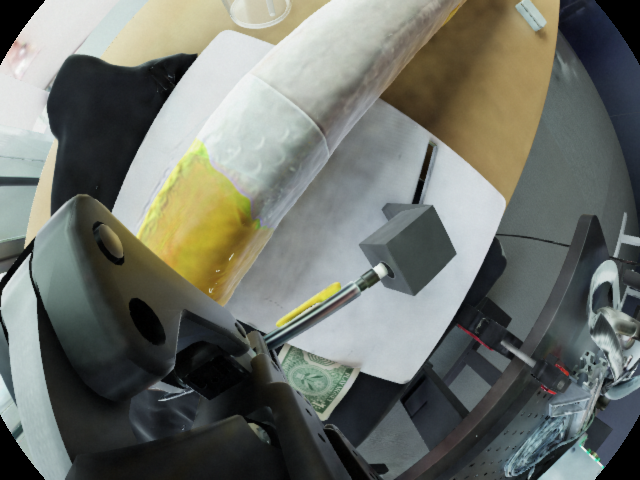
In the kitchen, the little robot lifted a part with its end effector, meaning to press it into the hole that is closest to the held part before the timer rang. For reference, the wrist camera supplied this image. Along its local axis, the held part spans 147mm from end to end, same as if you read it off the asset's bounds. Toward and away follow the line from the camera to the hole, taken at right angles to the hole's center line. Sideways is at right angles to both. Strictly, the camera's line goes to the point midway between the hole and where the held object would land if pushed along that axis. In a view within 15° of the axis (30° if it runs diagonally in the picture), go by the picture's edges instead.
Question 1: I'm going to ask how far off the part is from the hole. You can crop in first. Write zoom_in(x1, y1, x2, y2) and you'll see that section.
zoom_in(320, 220, 420, 320)
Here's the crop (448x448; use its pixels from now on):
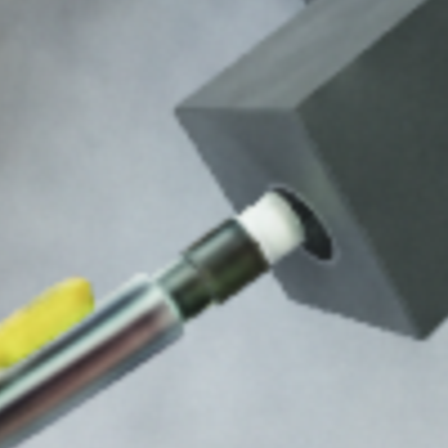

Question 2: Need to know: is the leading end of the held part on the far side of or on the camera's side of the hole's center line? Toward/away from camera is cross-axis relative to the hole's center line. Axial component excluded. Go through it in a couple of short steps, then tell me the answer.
Leading end at (289, 215), hole at (301, 224)
Gap along the axis ≈ 1.8 mm
Pushed straight in, it lands at (301, 205)
Its miss has a component of 12.0 px towards the camera
Scale that way ≈ 3.29 px/mm
Offset = 12.0 / 3.29 = 3.6 mm
=> Camera's side

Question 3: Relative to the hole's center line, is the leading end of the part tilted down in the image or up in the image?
Down

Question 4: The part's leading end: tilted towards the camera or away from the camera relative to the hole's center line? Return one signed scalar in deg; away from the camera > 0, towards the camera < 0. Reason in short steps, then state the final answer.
If it were straight, the part would be seen about 70° from end-on
It's seen about 76° from end-on
Its back end leans 76 - 70 = 6° away from the camera, so its leading end points towards the camera
=> -6
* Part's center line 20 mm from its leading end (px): (135, 322)
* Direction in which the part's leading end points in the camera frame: [0.84, -0.54, 0.10]
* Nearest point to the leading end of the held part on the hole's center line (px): (290, 234)
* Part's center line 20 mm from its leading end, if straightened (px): (145, 331)
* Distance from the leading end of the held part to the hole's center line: 4.0 mm
